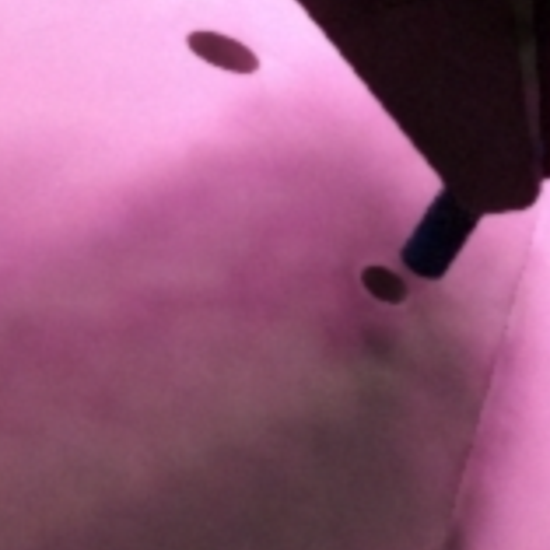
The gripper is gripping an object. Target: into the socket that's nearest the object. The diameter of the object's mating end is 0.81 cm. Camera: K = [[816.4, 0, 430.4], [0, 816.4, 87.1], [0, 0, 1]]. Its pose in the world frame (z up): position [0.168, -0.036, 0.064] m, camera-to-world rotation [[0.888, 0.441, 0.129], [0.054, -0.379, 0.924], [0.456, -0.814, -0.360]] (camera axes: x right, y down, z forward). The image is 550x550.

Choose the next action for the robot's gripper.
Move the object 3.4 mm left and 3.0 mm away from the camera. Then push it straight in.

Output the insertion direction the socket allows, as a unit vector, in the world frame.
[0.00, 0.00, -1.00]

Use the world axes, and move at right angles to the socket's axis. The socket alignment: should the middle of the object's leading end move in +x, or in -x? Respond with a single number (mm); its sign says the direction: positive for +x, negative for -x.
-2.6

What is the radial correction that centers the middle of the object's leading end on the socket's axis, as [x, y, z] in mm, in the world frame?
[-2.6, 3.8, 0.0]

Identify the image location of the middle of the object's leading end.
(422, 263)

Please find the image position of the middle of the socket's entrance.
(385, 284)

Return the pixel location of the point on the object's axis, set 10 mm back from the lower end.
(452, 217)

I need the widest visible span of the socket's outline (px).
52 px

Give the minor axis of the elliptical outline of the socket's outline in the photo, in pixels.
30 px

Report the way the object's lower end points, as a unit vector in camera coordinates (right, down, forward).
[-0.48, 0.81, 0.33]

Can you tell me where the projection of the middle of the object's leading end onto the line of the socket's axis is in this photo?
(409, 244)

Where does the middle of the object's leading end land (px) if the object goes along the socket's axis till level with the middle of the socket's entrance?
(397, 304)

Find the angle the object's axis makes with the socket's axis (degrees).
2 degrees
